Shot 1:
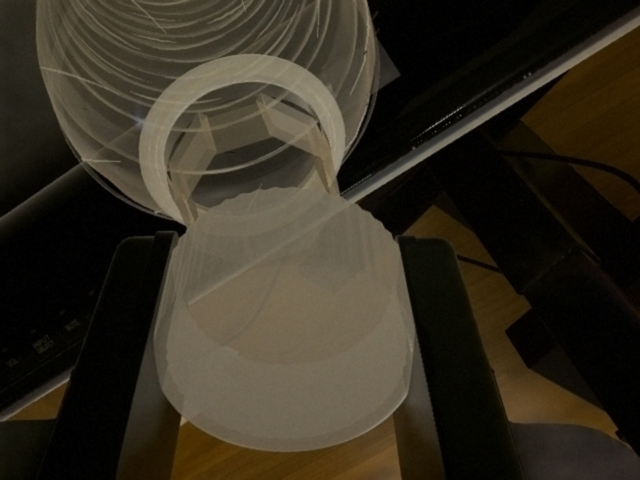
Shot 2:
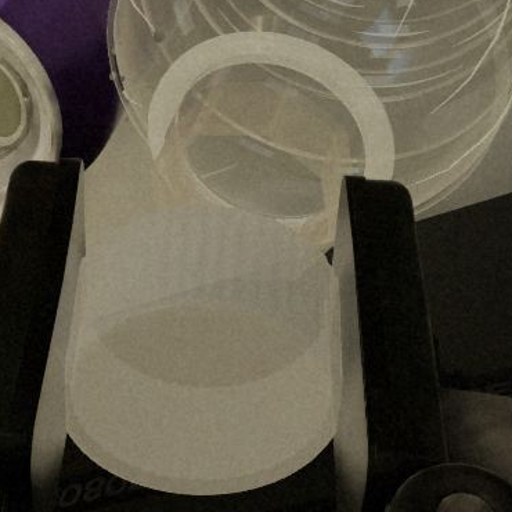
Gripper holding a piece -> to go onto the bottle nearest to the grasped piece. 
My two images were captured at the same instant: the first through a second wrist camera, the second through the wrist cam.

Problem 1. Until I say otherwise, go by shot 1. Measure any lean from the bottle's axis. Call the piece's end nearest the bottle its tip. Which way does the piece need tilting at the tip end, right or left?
Left
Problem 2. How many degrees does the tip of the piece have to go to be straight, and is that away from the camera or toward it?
8°, toward the camera
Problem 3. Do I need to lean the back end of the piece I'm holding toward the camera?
No.
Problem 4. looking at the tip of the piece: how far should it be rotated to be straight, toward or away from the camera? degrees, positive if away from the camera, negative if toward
-8°
